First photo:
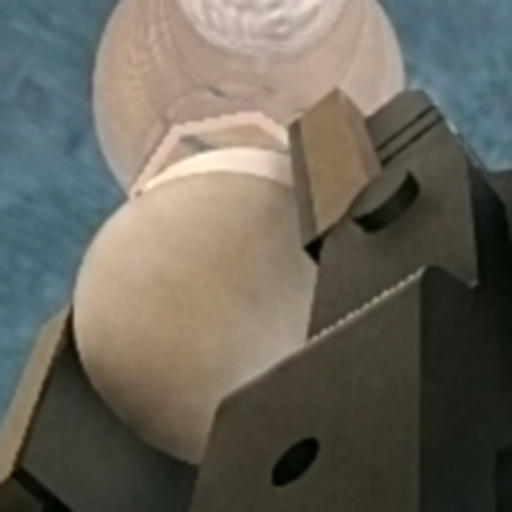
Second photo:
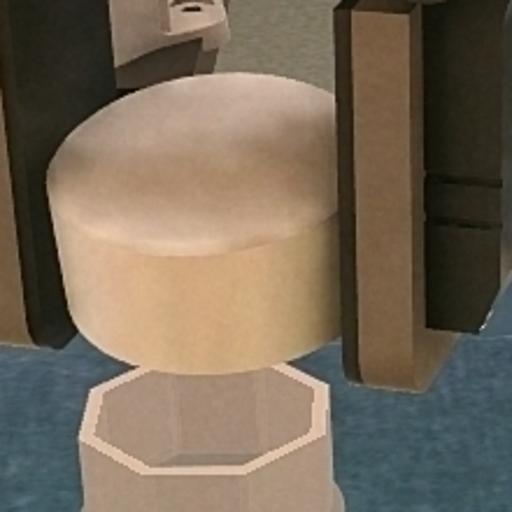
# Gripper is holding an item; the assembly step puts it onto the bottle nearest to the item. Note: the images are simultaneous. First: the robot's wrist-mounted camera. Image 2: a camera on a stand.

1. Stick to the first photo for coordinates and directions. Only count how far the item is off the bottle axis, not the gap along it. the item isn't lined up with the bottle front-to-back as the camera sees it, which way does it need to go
forward, toward the camera

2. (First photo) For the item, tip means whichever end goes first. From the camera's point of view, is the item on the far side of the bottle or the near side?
The far side

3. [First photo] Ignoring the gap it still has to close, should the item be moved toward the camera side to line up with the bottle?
Yes

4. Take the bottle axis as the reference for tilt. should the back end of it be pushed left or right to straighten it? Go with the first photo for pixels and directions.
right

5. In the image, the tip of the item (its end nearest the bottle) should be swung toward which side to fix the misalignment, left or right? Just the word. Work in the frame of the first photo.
left

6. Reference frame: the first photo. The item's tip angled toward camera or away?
away

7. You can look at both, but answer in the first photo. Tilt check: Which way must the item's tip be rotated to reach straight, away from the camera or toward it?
The tip must be rotated 6° toward the camera.

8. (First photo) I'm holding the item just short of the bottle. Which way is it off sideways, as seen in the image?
Right.
